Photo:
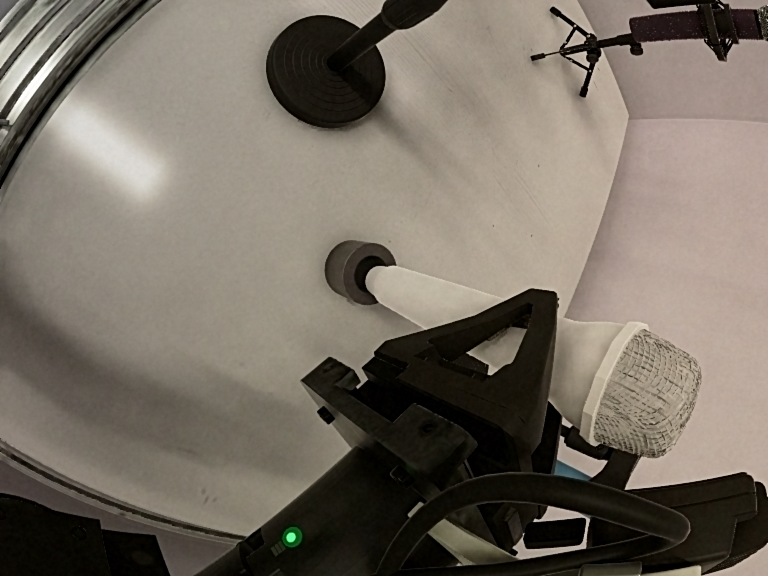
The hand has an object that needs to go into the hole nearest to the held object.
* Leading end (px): [378, 280]
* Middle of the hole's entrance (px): [371, 274]
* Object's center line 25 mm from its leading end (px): [393, 286]
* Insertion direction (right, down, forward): [-0.54, -0.18, 0.82]
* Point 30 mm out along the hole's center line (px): [391, 280]
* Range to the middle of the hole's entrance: 28.0 cm
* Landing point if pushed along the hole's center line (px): [375, 279]
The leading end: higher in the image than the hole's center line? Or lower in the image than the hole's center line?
Lower
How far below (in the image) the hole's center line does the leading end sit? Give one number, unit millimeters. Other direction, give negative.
3
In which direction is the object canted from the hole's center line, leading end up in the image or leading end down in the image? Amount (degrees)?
2.8 deg up
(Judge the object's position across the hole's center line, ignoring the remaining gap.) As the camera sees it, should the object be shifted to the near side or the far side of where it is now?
the near side
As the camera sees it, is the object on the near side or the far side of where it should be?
the far side
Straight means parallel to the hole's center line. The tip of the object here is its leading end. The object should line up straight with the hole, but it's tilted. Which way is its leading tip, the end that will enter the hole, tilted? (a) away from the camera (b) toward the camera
a
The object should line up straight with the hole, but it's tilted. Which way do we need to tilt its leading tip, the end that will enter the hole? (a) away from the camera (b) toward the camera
b
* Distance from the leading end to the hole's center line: 6 mm
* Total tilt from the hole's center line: 4.7 deg
